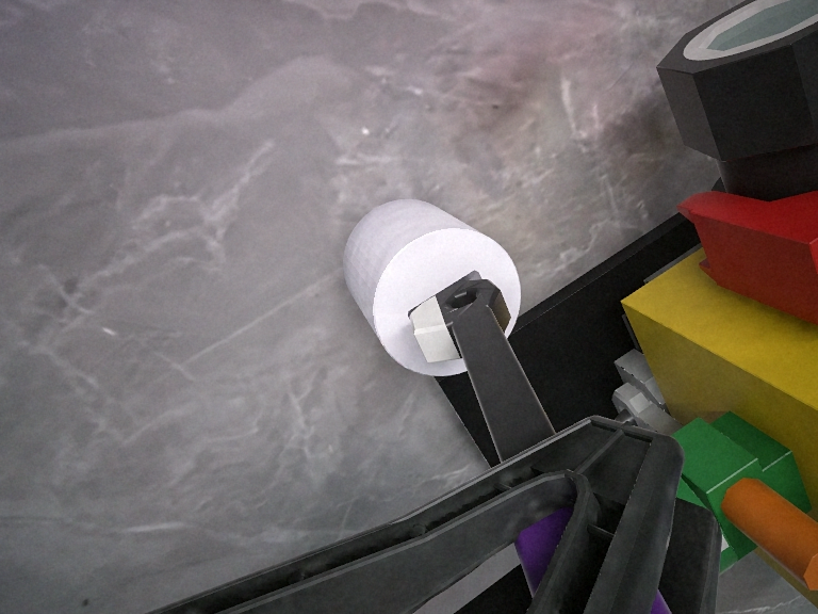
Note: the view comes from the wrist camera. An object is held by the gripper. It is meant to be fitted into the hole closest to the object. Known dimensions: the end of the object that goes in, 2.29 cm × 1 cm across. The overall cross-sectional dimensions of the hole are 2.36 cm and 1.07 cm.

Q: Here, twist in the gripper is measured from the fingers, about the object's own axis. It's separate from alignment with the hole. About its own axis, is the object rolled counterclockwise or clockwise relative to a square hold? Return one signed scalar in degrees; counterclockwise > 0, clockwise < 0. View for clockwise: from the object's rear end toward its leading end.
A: -6
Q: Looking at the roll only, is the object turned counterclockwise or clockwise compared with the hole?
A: Clockwise
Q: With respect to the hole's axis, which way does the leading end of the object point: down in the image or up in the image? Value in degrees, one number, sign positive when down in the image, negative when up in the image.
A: -5
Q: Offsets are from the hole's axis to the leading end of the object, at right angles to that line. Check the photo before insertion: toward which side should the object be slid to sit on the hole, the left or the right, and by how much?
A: The right, 4.3 mm
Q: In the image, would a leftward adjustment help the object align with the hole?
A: No
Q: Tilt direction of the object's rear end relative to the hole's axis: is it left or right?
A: Left
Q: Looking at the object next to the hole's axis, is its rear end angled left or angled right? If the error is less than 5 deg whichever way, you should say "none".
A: Left
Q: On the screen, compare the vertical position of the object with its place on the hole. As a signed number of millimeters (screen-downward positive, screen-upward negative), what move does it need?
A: +6.4 mm
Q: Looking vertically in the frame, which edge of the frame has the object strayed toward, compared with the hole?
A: The top edge
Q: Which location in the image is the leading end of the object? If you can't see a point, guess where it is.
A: (455, 303)
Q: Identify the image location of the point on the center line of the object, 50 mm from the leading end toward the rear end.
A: (499, 411)
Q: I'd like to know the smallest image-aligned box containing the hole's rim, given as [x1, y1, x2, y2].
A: [405, 268, 492, 342]
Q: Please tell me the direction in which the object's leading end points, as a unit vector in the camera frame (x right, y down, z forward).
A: [-0.10, -0.41, 0.91]
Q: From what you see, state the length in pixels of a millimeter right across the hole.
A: 3.4
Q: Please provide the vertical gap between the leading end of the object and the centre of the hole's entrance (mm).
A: 16.8 mm
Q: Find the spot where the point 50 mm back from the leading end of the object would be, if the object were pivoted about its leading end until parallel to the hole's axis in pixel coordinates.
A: (541, 385)
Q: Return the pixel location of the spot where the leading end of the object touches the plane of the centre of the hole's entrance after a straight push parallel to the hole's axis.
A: (435, 285)
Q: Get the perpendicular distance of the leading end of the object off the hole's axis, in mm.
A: 7.7 mm
